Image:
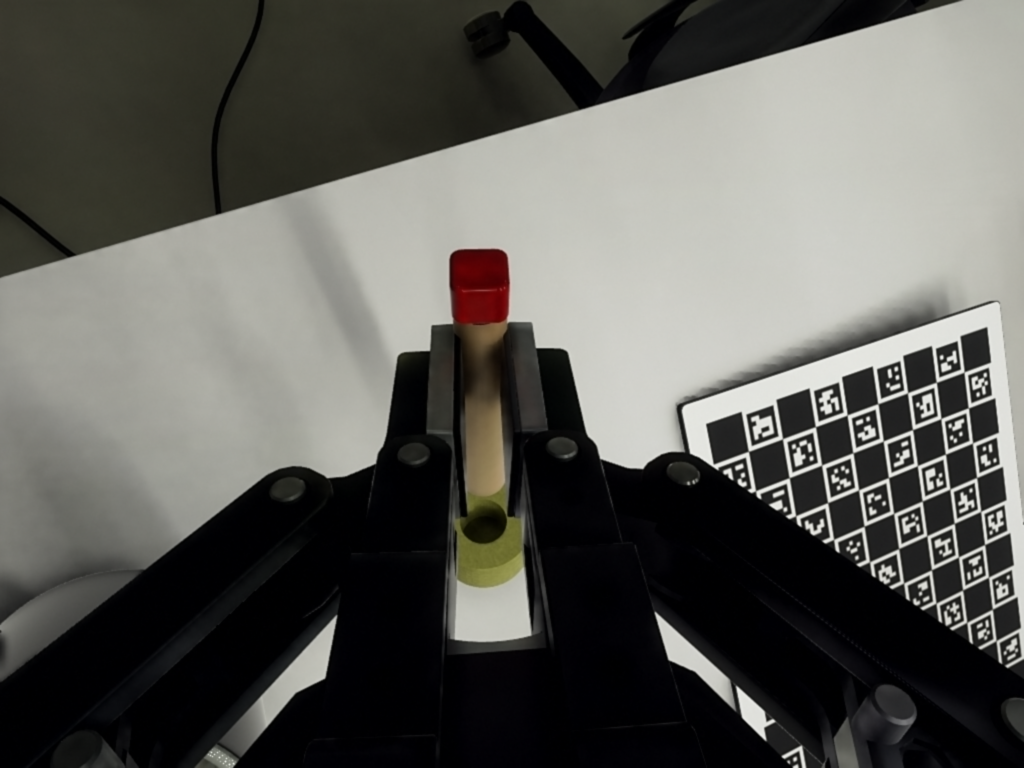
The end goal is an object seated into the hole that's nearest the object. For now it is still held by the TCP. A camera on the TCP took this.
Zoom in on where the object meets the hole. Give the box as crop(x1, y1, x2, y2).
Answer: crop(330, 310, 600, 580)
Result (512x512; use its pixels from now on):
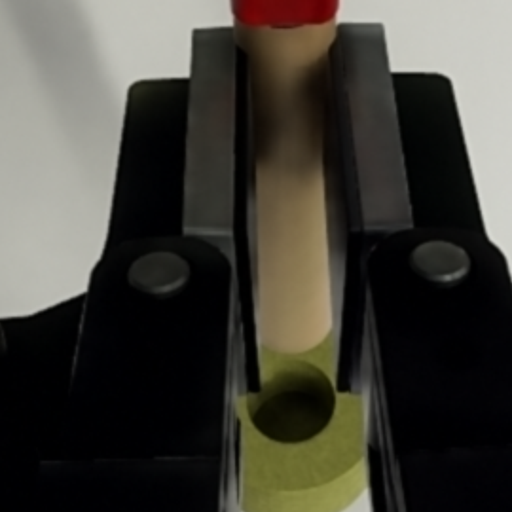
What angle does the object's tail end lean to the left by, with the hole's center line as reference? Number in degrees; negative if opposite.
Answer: -1
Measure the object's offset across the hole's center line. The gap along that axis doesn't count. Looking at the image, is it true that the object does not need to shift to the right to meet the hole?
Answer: Yes
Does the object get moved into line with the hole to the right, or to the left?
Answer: left
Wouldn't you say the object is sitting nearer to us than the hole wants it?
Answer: Yes
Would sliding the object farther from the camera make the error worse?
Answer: No
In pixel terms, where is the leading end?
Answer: [290, 314]
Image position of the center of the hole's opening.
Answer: [290, 400]
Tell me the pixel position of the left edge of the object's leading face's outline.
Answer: [248, 317]
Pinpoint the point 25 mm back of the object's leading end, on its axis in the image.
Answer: [289, 230]
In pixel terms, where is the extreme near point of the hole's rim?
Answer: [293, 443]
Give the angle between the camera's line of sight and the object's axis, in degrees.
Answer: 27
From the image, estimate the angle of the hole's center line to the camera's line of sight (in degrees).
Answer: 23
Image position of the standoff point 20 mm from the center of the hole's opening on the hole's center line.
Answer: [288, 354]
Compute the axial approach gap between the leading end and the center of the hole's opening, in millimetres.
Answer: 43.2
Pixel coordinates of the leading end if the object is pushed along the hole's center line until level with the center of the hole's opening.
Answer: [296, 422]
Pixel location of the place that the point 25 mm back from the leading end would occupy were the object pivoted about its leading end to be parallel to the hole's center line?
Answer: [286, 232]
